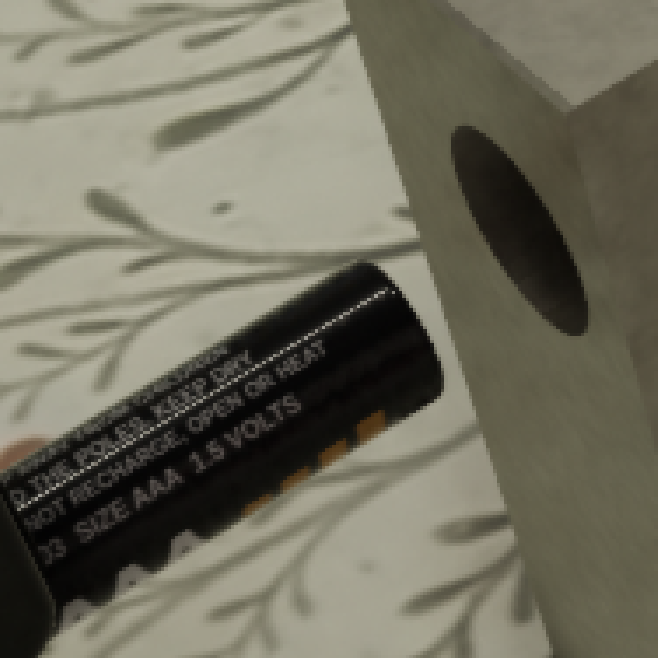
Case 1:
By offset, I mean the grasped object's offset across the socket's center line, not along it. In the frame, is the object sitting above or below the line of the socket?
Below
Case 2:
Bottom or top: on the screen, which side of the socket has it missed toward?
bottom
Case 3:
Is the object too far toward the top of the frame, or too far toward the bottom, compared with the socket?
Too far toward the bottom
